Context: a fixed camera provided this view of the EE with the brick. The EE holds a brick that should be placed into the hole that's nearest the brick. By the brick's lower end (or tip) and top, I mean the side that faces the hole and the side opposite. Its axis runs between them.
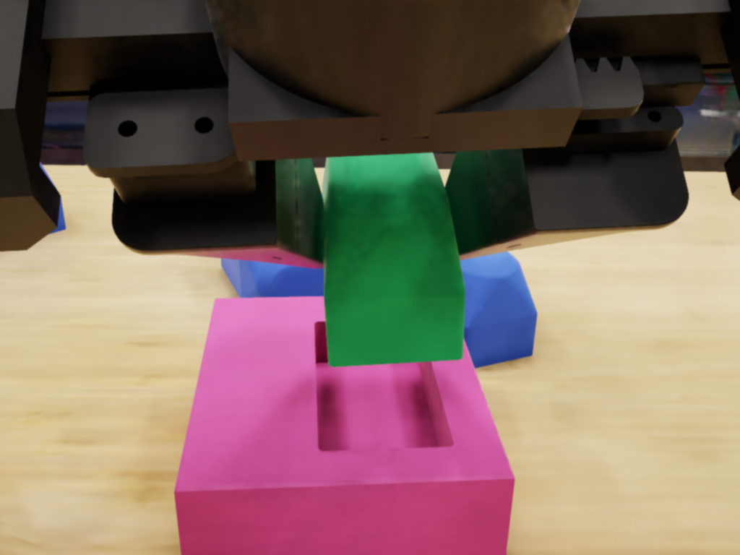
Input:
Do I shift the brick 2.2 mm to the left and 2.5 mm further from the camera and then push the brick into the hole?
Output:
No. Swing the brick's top 2.4° to the right and 4.9° further from the camera, pivoting on its lower end. Then make that move, and slide it straight in.

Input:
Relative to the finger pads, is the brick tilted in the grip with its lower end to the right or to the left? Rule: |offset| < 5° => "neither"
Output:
neither

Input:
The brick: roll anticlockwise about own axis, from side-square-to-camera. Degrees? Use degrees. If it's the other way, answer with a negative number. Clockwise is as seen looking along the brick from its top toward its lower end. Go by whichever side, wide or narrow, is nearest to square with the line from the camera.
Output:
3.7
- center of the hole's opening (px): (375, 376)
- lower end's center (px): (386, 292)
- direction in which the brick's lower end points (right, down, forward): [0.03, 0.86, 0.51]
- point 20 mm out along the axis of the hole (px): (377, 314)
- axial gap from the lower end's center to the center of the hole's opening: 28.1 mm
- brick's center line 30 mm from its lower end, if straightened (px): (389, 186)
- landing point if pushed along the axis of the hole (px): (383, 381)
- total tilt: 5.4°
